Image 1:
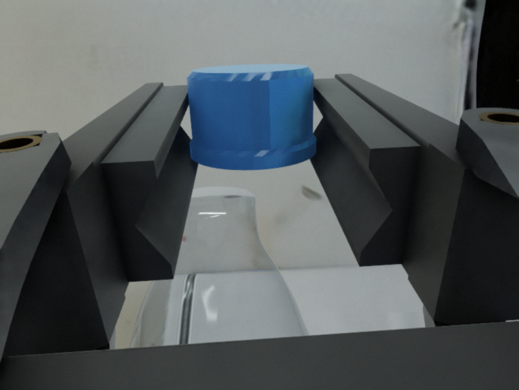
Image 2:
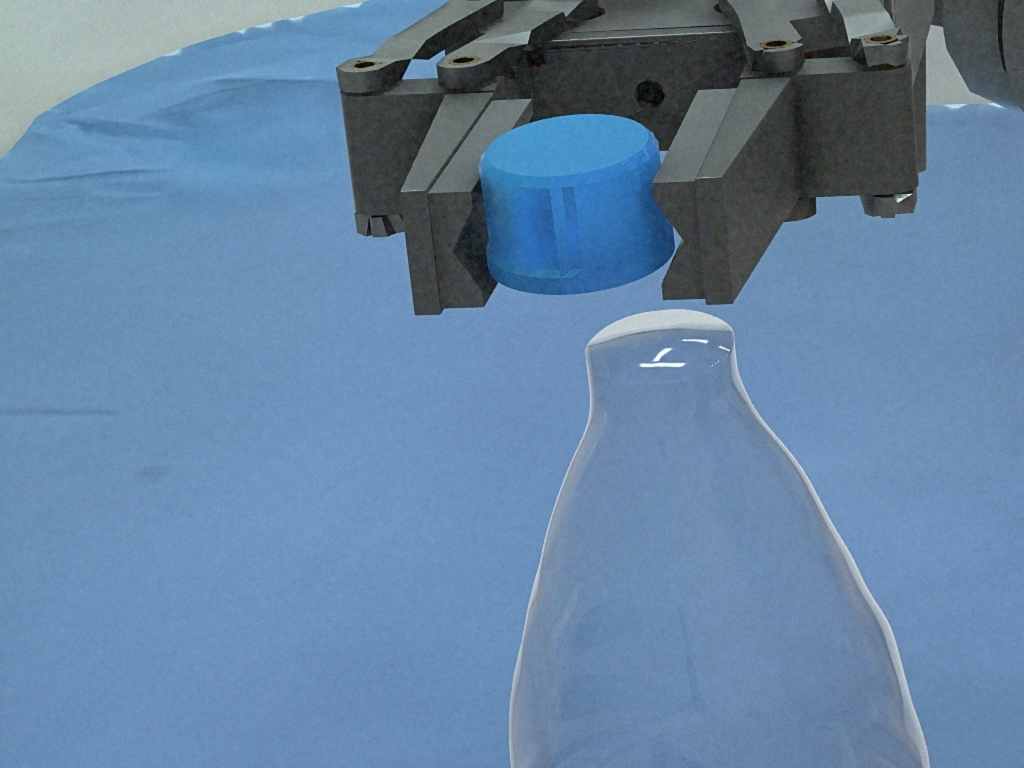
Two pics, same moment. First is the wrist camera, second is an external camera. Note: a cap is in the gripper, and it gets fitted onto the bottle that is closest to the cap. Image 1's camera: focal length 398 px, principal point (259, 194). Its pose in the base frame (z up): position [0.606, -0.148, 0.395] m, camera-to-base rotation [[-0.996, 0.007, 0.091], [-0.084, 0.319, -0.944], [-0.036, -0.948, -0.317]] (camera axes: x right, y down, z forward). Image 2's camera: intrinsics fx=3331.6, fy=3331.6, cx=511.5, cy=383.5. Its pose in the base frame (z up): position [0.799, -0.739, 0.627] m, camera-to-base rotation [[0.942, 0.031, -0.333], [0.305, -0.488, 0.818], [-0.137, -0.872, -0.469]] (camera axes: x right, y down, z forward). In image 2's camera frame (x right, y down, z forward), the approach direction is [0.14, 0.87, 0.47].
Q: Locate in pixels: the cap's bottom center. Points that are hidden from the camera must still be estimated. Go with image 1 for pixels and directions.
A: (253, 151)
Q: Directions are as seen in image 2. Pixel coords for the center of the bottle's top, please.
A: (659, 344)
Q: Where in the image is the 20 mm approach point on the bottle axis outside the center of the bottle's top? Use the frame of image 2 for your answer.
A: (645, 241)
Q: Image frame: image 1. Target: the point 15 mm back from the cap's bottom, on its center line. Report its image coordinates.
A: (251, 92)
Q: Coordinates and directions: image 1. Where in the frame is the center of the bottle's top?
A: (210, 199)
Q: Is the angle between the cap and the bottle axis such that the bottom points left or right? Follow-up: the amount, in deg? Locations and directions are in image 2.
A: 0.8° left
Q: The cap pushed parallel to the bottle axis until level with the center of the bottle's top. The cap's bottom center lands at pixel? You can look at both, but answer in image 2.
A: (592, 331)
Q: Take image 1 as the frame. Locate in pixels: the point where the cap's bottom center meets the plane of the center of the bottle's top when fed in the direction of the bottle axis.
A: (255, 204)
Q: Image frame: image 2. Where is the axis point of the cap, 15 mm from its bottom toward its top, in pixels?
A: (571, 176)
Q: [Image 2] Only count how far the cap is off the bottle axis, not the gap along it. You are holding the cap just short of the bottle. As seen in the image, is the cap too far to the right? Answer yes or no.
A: No
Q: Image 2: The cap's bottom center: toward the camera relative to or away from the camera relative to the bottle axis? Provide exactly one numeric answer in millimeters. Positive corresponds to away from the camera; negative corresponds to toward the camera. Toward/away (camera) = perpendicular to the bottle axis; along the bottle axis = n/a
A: +8
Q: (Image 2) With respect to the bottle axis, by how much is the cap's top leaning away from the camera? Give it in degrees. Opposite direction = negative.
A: +3.1
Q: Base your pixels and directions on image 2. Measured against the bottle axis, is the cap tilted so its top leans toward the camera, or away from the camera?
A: Away
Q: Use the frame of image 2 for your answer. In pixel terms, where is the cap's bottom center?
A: (581, 255)
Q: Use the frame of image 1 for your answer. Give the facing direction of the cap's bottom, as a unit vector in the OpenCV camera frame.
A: [0.03, 0.93, 0.37]
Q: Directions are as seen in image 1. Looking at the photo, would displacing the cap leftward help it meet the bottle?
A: Yes
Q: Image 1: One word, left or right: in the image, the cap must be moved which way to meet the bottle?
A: left
